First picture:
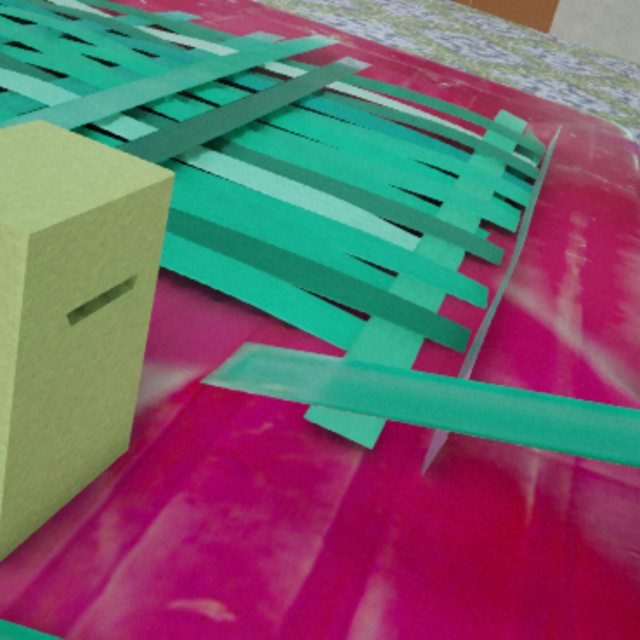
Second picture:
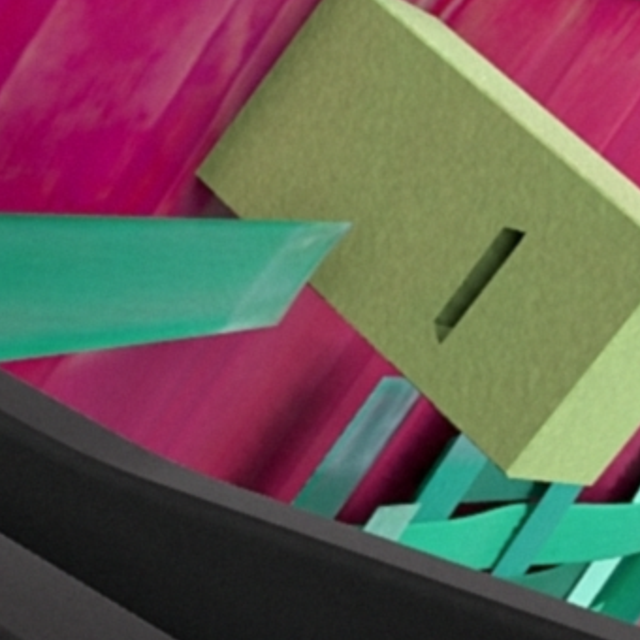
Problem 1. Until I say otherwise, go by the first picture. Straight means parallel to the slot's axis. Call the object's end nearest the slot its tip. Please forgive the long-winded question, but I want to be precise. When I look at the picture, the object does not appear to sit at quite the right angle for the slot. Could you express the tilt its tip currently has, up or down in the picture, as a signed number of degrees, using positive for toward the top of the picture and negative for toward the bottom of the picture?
-11°

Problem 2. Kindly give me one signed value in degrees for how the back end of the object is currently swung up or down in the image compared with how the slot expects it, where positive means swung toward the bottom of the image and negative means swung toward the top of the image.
-11°

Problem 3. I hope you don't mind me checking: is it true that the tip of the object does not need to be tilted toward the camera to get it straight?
No

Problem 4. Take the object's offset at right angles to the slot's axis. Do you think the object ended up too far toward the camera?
No

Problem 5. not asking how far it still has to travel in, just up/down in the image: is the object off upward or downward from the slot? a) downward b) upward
a

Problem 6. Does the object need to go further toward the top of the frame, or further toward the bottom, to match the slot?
Further toward the top
